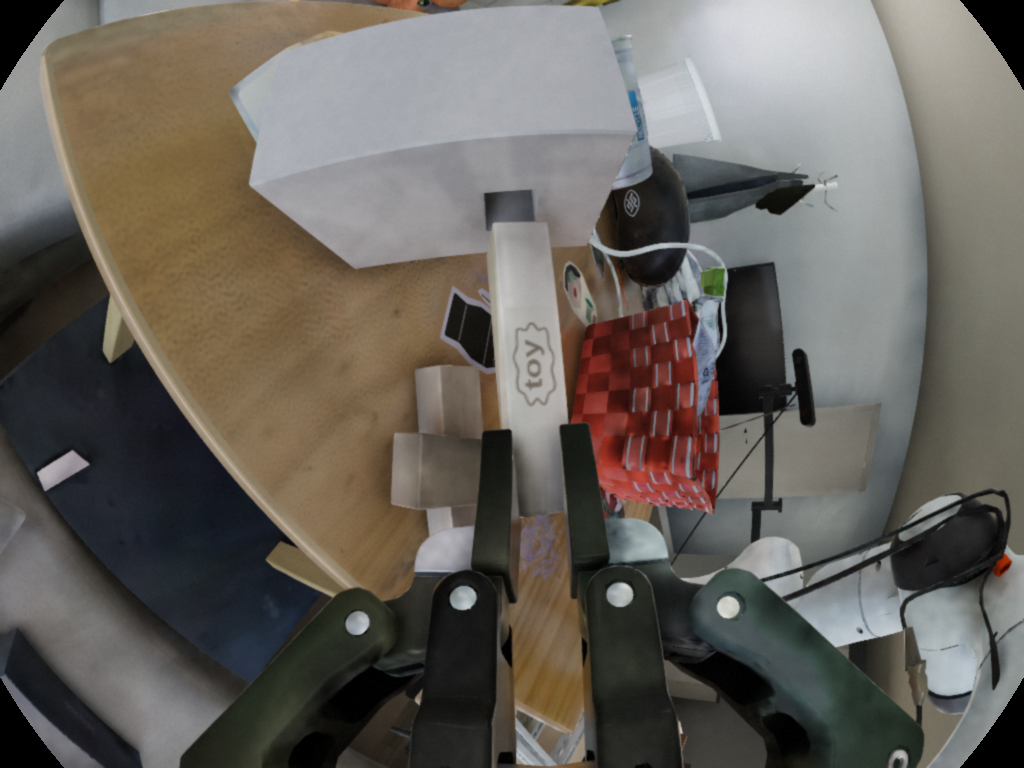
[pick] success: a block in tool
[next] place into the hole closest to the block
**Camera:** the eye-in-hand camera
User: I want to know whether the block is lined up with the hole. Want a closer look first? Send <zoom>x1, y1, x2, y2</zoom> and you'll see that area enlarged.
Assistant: <zoom>300, 160, 750, 610</zoom>
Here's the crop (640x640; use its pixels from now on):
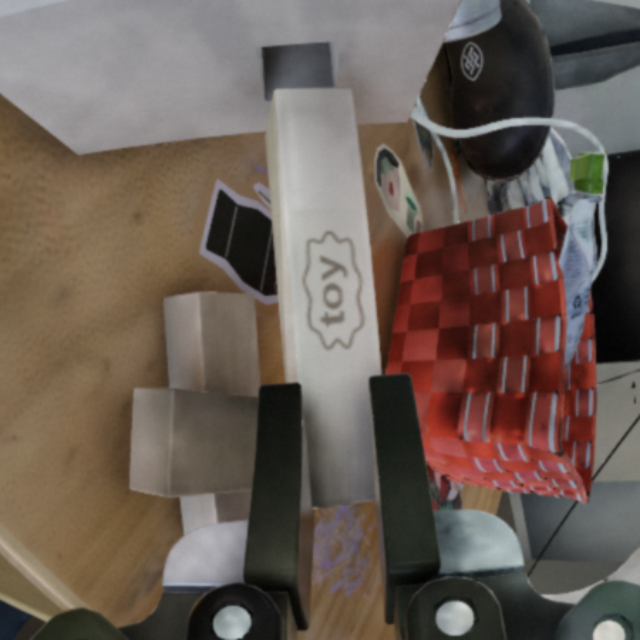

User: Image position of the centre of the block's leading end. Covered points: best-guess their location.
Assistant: [305, 111]

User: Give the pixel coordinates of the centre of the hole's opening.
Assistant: [299, 73]

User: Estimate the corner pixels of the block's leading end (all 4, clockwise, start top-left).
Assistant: [273, 87], [353, 85], [330, 131], [264, 134]

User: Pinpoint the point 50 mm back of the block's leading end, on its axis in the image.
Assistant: [327, 361]

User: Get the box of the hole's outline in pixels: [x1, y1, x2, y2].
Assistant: [255, 41, 340, 101]

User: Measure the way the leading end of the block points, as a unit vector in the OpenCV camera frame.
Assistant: [-0.09, -1.00, 0.03]

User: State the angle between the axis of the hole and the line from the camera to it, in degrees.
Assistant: 64 degrees

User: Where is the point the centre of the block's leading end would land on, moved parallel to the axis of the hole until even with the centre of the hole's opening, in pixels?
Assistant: [302, 80]

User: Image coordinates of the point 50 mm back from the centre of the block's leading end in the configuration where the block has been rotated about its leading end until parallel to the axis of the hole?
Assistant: [325, 362]

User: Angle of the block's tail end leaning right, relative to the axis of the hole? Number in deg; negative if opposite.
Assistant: 0

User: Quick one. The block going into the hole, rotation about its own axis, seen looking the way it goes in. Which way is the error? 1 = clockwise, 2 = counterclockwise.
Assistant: 1

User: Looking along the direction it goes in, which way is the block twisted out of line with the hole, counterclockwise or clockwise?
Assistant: It's twisted 8° clockwise out of line.

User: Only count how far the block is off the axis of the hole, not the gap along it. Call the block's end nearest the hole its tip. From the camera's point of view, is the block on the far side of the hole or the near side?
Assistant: The far side

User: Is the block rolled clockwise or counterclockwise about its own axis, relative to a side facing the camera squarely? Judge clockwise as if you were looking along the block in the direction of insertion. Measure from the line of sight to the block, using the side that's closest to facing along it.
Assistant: Clockwise

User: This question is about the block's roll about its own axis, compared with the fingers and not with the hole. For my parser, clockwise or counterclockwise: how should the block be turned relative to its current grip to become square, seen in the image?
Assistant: counterclockwise

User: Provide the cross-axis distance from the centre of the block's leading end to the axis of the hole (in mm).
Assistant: 3.2 mm
